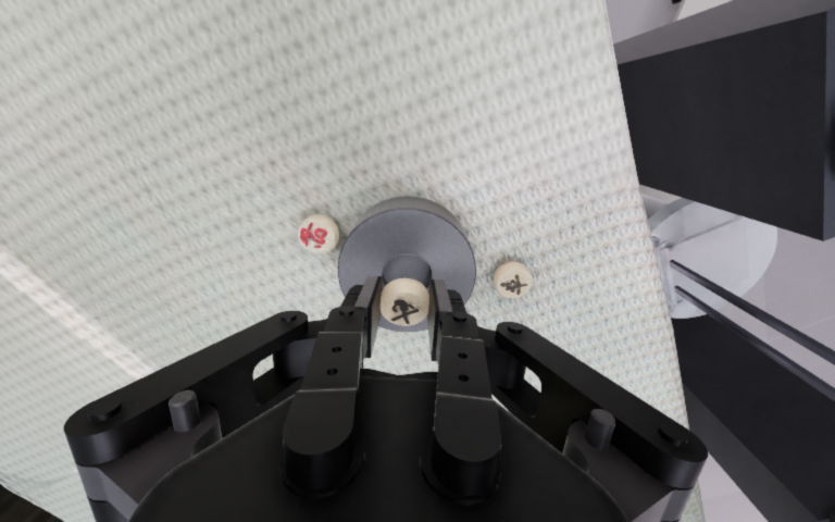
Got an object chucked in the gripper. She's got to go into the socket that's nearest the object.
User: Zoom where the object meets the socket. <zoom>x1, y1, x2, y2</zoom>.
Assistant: <zoom>340, 210, 470, 340</zoom>
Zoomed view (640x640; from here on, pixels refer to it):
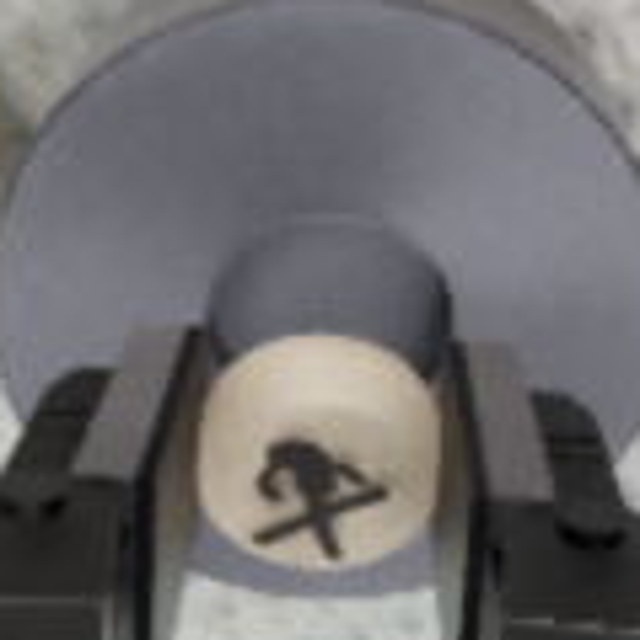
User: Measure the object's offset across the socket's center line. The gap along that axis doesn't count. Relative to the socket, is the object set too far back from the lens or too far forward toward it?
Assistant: Too far forward toward the lens, 4.6 mm.
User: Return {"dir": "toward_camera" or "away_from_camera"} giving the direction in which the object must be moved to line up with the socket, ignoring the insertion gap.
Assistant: {"dir": "away_from_camera"}
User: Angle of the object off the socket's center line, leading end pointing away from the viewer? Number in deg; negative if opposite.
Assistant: -12
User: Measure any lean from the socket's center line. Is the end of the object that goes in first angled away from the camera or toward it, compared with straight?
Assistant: toward
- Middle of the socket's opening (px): (329, 323)
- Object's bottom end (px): (322, 417)
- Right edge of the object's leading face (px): (438, 424)
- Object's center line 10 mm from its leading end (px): (317, 486)
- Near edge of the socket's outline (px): (338, 210)
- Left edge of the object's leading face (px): (205, 409)
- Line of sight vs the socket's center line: 27 degrees
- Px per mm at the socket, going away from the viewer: 7.3
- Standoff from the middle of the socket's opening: 30.3 mm
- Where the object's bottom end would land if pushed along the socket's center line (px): (331, 289)
